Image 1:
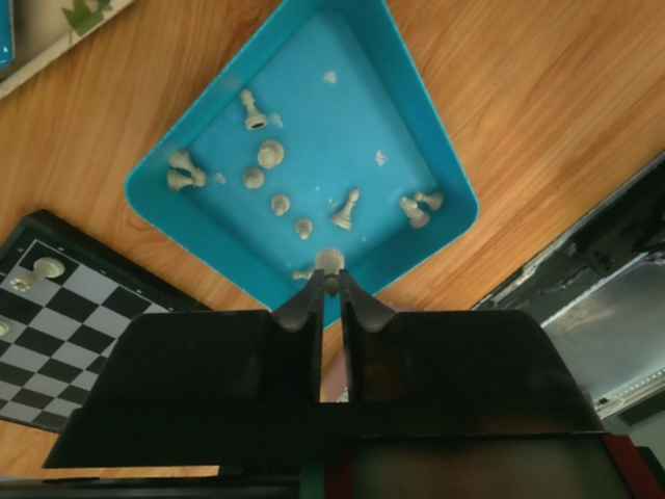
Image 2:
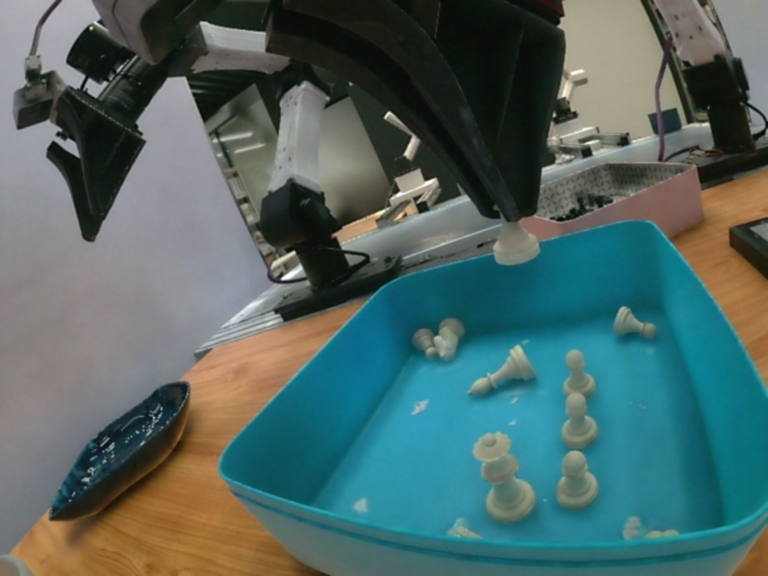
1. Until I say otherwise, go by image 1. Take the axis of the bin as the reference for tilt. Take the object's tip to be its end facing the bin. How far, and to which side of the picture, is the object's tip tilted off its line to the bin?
4.1° to the right

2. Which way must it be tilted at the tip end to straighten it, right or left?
left

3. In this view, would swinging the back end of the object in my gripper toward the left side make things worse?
Yes

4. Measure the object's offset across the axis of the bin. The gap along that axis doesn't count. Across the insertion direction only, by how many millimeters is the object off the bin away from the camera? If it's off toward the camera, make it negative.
+31.2 mm
